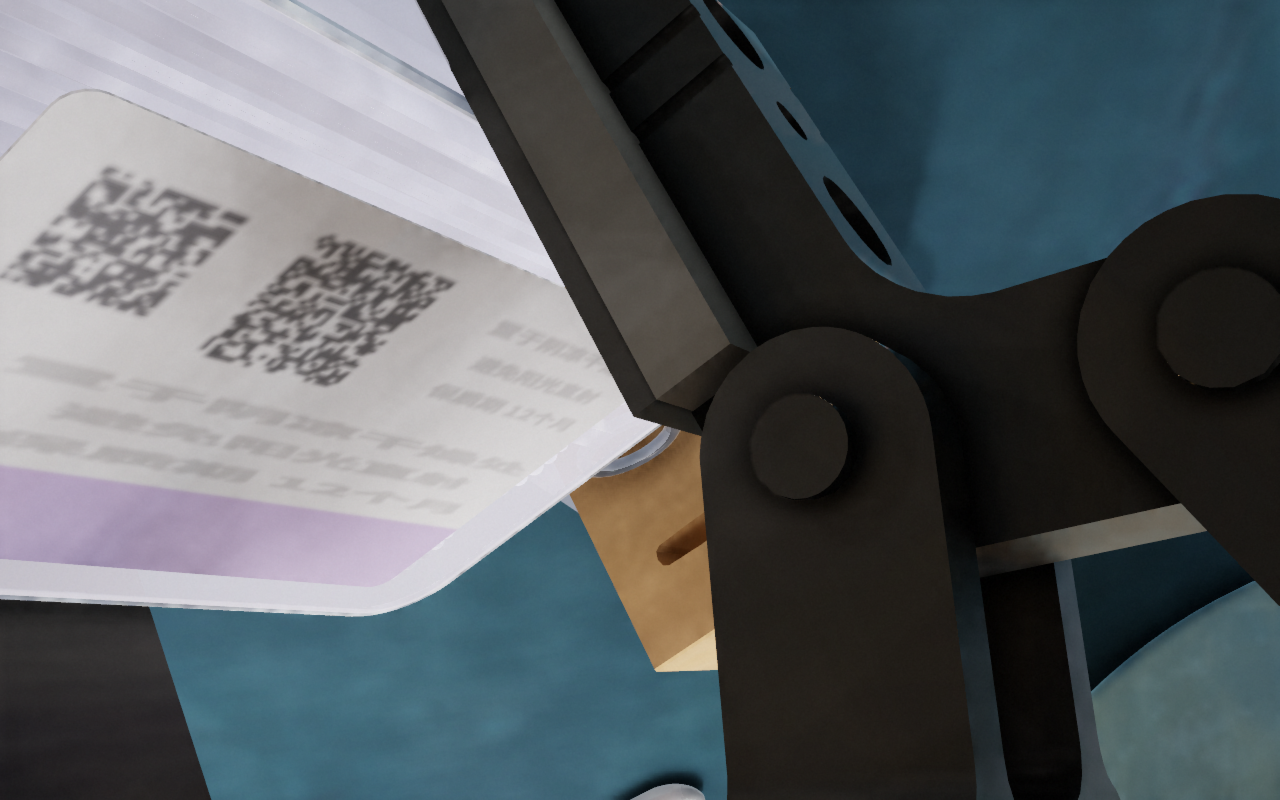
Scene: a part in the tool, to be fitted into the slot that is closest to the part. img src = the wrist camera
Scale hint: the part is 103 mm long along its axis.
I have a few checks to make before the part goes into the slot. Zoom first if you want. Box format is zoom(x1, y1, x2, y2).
zoom(420, 280, 800, 660)
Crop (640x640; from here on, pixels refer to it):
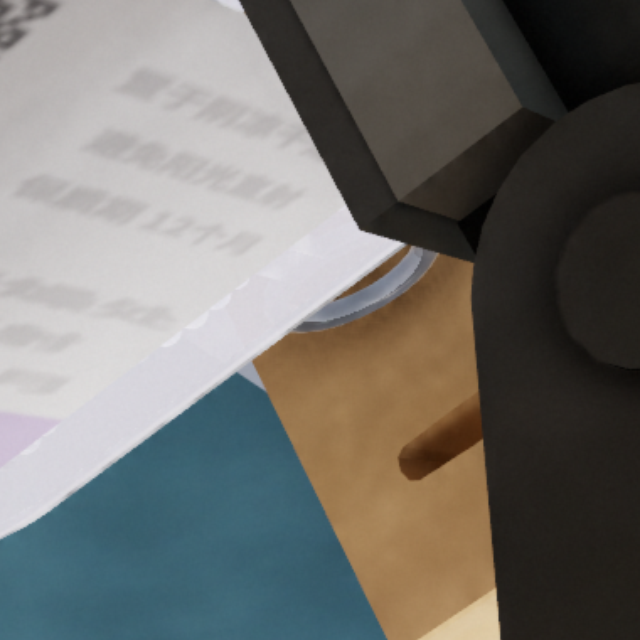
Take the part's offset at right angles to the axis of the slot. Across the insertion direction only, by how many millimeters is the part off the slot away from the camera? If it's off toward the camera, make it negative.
+6.7 mm
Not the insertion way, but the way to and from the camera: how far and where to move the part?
6.7 mm closer to the camera
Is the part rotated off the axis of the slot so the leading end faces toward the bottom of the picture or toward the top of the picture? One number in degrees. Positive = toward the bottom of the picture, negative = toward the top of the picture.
0.9
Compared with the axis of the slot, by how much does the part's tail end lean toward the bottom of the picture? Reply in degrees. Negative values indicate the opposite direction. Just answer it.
-0.9
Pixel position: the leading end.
(400, 286)
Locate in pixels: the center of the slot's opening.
(477, 417)
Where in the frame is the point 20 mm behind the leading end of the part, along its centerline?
(233, 240)
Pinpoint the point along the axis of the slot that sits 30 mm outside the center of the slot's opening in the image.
(221, 377)
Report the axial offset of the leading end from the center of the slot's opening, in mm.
1.8
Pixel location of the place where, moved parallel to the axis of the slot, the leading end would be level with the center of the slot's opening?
(413, 289)
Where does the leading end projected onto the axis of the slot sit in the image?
(464, 415)
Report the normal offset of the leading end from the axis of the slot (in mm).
10.1
